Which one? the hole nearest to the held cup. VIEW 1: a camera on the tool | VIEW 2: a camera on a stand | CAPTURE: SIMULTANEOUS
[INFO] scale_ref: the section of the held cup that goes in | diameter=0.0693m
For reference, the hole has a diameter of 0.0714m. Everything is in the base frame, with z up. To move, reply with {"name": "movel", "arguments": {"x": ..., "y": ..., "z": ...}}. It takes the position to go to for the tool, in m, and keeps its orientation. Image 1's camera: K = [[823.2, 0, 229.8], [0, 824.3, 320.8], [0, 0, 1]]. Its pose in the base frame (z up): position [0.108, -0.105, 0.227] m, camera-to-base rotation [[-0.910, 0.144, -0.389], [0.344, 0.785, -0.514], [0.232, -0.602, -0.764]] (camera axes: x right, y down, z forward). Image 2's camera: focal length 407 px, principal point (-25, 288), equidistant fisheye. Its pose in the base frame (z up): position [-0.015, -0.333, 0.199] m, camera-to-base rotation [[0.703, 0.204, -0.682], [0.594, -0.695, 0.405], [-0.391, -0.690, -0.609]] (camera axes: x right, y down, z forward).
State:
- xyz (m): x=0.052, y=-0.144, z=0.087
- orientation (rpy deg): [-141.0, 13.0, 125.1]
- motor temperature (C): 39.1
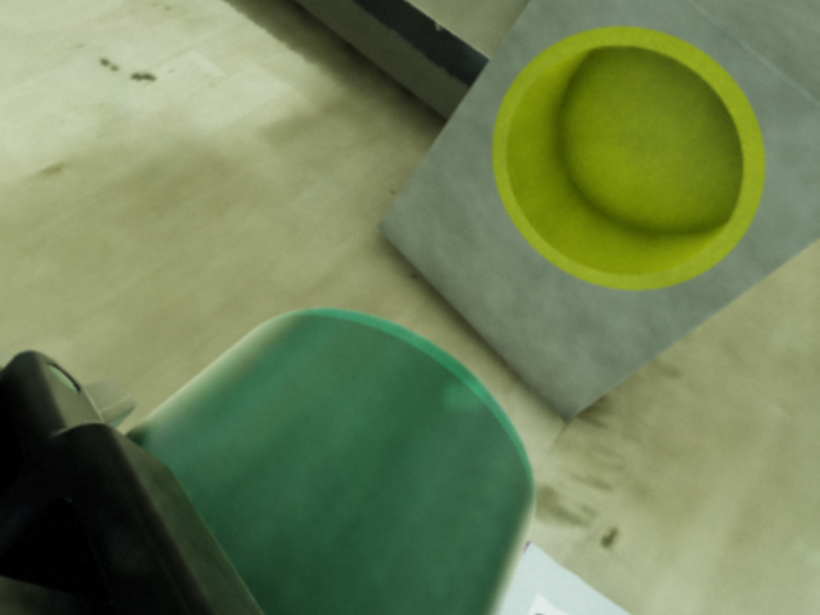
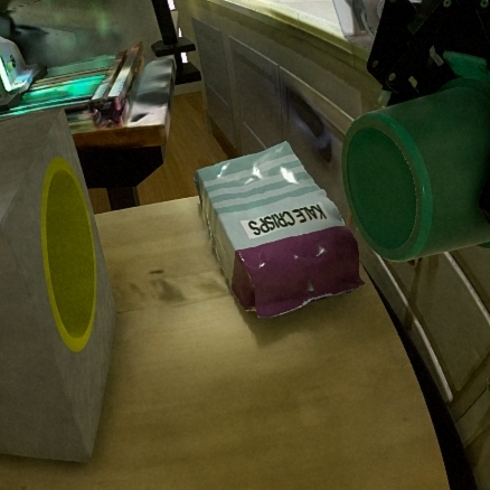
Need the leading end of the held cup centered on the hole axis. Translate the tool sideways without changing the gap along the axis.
{"name": "movel", "arguments": {"x": 0.060, "y": -0.164, "z": 0.082}}

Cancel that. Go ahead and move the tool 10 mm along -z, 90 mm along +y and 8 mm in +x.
{"name": "movel", "arguments": {"x": 0.060, "y": -0.054, "z": 0.077}}
